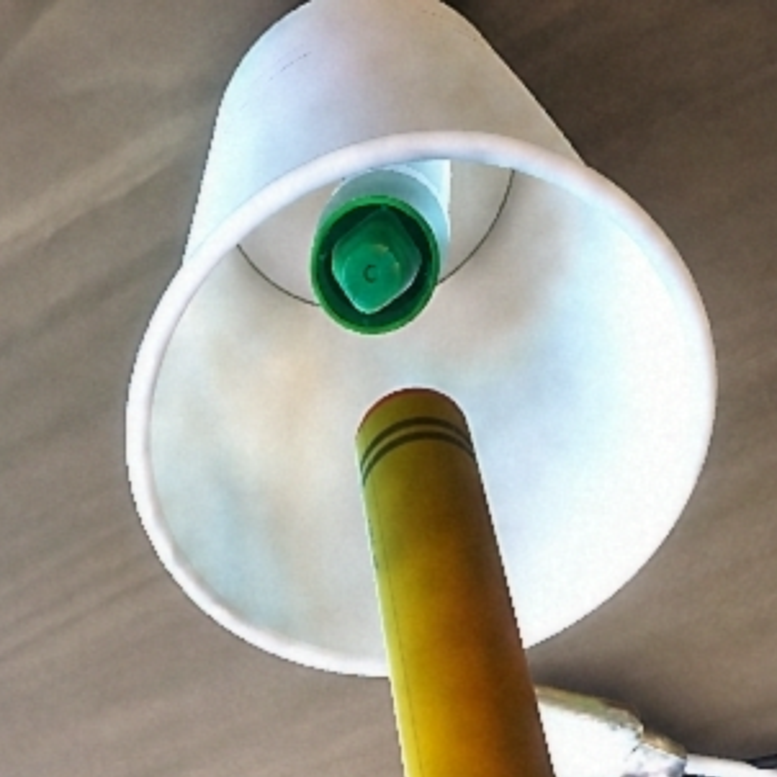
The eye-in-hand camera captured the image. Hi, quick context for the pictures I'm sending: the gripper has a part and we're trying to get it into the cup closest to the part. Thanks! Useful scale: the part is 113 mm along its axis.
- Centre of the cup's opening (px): x=416, y=441
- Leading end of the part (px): x=411, y=438
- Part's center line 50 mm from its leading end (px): x=454, y=651
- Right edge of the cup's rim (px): x=694, y=371
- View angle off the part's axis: 30 degrees
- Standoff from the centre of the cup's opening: 18.0 mm
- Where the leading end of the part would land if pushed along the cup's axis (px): x=398, y=373
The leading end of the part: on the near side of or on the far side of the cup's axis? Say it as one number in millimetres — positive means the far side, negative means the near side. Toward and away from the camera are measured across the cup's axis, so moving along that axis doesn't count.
-11.7
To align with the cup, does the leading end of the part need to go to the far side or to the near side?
Far side
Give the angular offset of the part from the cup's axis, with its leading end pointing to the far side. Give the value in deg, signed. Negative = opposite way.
1
